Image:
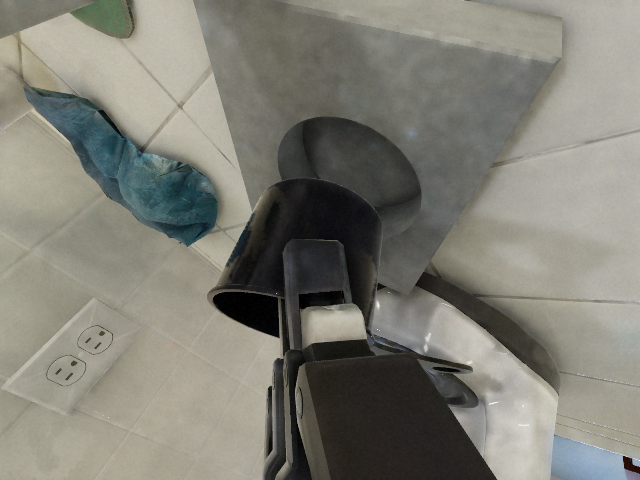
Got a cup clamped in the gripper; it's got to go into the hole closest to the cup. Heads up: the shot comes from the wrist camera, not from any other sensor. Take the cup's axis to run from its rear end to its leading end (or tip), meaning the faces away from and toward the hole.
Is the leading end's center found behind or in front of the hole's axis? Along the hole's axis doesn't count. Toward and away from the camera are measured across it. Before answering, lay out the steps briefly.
Leading end at (320, 219), hole at (343, 188)
Gap along the axis ≈ 8.8 mm
Pushed straight in, it lands at (327, 208)
Its miss has a component of 25.5 px away from the viewer
Scale that way ≈ 1.17 px/mm
Offset = 25.5 / 1.17 = 21.8 mm
Final answer: behind

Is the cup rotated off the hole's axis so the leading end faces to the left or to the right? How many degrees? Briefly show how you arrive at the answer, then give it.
Leading end at (320, 219)
10 mm back along its center line: (316, 233)
If it were straight, that would be at (312, 232)
The difference has a component of 4.0 px to the right
At about 1.83 px/mm, that's 4.0 / 1.83 = 2.2 mm
Its rear end leans asin(2.2 / 10) = 13° that way, so its leading end points to the left
Final answer: left, 13°

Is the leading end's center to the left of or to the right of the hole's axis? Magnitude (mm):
left, 1.9 mm
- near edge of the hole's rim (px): (378, 132)
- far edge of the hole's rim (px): (321, 224)
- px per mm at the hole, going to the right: 1.9
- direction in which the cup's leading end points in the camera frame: [0.24, -0.83, 0.50]
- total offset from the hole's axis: 22.0 mm
